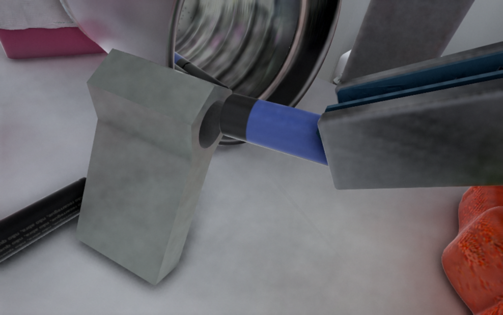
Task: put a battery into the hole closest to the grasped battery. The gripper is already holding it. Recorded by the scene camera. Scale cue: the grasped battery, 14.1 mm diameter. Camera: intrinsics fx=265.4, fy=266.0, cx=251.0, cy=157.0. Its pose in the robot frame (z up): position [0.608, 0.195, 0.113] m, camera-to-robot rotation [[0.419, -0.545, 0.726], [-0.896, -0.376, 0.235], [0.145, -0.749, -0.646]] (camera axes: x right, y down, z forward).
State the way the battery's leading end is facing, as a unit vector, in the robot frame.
[-0.02, 0.99, -0.10]

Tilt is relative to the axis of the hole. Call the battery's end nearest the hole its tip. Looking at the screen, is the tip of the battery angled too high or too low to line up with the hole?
Too low

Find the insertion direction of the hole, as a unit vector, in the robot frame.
[0.00, 1.00, 0.00]

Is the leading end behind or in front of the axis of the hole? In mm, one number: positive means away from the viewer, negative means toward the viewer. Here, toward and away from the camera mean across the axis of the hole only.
-3.0

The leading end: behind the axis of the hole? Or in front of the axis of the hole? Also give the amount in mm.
in front, 3.0 mm

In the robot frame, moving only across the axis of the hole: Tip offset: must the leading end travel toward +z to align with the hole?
no

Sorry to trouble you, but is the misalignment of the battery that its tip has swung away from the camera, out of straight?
Yes

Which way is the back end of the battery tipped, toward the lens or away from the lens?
Toward the lens
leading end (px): (225, 113)
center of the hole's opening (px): (213, 124)
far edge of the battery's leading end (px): (232, 116)
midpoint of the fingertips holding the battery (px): (338, 130)
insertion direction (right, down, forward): [-0.90, -0.38, 0.23]
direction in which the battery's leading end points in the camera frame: [-0.91, -0.29, 0.28]
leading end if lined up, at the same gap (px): (223, 128)
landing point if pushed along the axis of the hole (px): (214, 109)
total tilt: 5.9°
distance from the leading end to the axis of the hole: 5.9 mm
